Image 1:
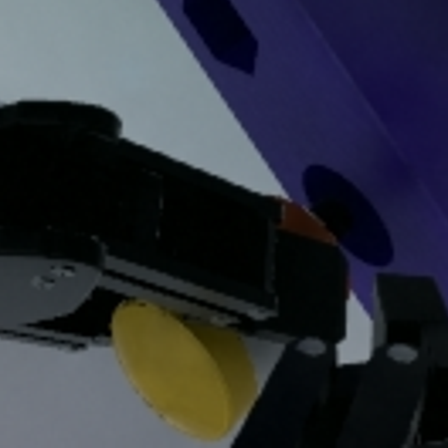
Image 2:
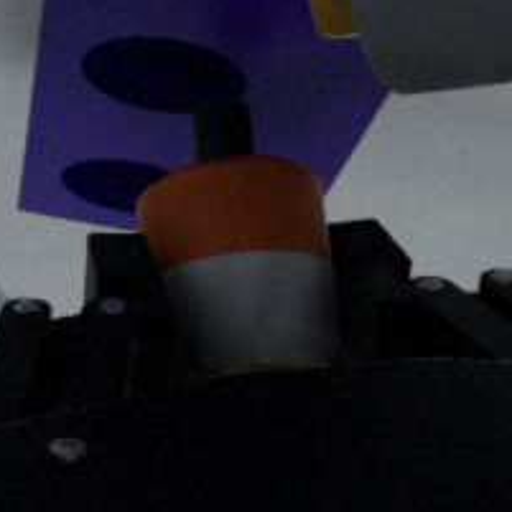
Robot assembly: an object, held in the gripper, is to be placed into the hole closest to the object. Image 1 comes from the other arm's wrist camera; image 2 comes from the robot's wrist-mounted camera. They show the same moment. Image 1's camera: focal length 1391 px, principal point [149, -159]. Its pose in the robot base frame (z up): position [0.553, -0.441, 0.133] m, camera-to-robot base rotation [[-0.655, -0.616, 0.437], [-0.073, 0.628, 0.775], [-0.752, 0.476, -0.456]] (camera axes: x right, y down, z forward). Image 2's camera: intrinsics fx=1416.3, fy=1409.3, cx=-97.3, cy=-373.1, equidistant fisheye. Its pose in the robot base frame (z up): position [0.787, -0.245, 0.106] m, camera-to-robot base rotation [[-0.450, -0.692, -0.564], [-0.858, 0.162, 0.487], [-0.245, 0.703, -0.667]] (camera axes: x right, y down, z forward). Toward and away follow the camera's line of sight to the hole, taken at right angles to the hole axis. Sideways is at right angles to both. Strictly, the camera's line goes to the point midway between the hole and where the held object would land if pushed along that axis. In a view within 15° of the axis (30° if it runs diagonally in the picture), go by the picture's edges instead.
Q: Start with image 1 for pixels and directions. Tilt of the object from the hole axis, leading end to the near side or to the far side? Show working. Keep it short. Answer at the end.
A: If it were straight, the object would be seen about 66° from end-on
It's seen about 53° from end-on
Its rear end leans 66 - 53 = 13° to the near side, so its leading end points to the far side
Answer: far side
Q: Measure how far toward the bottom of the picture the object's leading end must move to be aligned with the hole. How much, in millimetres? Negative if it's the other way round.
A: +1.5
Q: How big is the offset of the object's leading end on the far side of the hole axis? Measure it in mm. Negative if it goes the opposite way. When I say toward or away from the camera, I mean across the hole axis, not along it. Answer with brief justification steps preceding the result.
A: Image 1: leading end at [336, 214], hole at [346, 215]
Image 2: leading end at [219, 109], hole at [163, 76]
Let g be the gap along the axis, d the offset away from image 1's camera, and s the offset downward in image 1
s ≈ -1.5 mm
In image 1 it looks 1.4 mm out along the axis: 0.91 g + 0.42 d = 1.4
In image 2 it looks 9.2 mm across the axis (right is positive): -0.98 d + 0.21 s = 9.2
Solving: g = 6.0 mm, d = -9.7 mm
Answer: -9.7
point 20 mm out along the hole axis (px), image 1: [279, 274]
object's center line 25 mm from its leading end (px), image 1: [261, 285]
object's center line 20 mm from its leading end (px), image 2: [232, 232]
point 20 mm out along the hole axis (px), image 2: [142, 193]
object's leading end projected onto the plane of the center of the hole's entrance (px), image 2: [225, 75]
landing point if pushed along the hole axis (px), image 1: [356, 197]
